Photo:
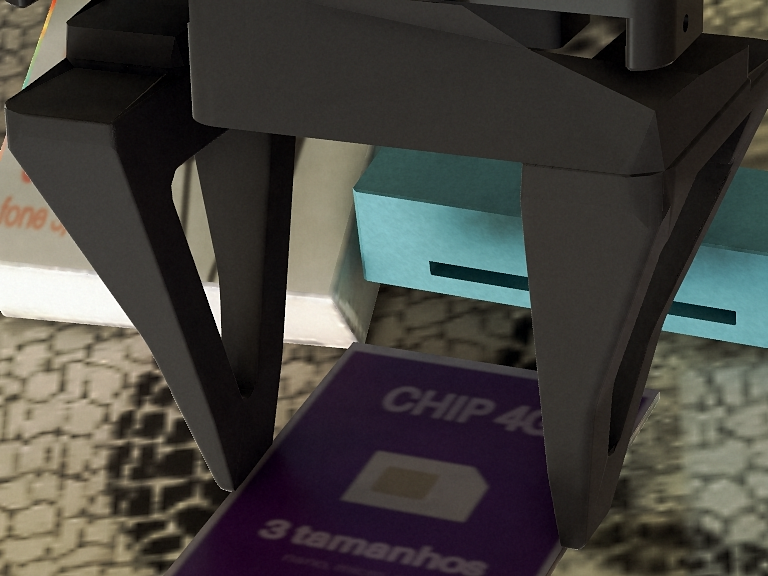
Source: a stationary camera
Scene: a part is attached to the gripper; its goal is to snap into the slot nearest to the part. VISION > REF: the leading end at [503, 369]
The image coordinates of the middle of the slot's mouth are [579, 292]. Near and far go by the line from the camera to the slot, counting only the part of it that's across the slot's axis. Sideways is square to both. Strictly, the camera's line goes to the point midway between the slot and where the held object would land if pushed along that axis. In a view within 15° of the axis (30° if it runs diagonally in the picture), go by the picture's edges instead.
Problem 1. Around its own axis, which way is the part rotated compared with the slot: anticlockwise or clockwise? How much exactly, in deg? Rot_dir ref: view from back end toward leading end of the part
1° anticlockwise

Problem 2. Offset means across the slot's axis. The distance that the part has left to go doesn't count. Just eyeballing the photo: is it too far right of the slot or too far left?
It's too far left.

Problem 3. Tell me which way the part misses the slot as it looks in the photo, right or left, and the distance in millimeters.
Left, 4.6 millimeters

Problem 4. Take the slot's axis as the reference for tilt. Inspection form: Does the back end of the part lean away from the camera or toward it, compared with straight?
The back end leans 6° toward the camera.

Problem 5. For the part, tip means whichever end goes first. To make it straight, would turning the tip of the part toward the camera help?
Yes

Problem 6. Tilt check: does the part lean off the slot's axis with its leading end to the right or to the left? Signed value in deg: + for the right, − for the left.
3

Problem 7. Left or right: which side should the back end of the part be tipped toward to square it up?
Right
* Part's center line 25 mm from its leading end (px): [449, 445]
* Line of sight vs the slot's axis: 41°
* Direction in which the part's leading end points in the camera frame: [0.39, -0.48, 0.78]
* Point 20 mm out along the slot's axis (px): [541, 358]
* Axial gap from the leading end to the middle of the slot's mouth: 25.8 mm
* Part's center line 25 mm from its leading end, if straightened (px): [450, 459]
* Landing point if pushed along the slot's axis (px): [554, 284]
